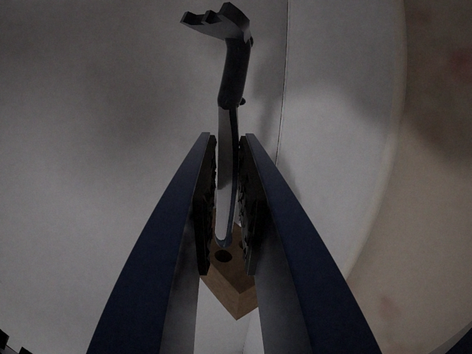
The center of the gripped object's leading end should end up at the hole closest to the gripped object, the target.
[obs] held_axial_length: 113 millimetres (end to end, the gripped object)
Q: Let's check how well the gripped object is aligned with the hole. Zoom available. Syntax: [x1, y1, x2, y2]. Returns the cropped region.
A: [170, 150, 280, 260]
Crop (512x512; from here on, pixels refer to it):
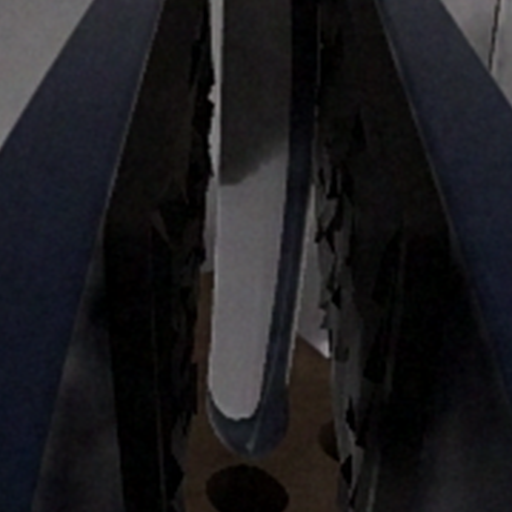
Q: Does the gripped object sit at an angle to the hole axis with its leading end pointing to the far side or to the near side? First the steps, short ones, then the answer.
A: If it were straight, the gripped object would be seen about 49° from end-on
It's seen about 34° from end-on
Its tail end leans 49 - 34 = 15° to the near side, so its leading end points to the far side
=> Far side
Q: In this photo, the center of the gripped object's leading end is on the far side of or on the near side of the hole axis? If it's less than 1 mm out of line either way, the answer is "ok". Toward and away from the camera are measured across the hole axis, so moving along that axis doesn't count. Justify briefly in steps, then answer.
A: Leading end at (247, 434), hole at (246, 493)
Gap along the axis ≈ 10.7 mm
Pushed straight in, it lands at (246, 493)
Its miss has a component of 0.0 px to the far side
Scale that way ≈ 5.16 px/mm
Offset = 0.0 / 5.16 = 0.0 mm
=> ok
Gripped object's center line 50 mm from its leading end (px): (259, 118)
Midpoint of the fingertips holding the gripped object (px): (263, 57)
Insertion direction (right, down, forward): [-0.05, 0.92, 0.38]
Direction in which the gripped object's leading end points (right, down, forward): [-0.06, 0.79, 0.60]
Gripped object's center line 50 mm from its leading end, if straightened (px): (258, 56)
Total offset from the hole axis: 0.0 mm
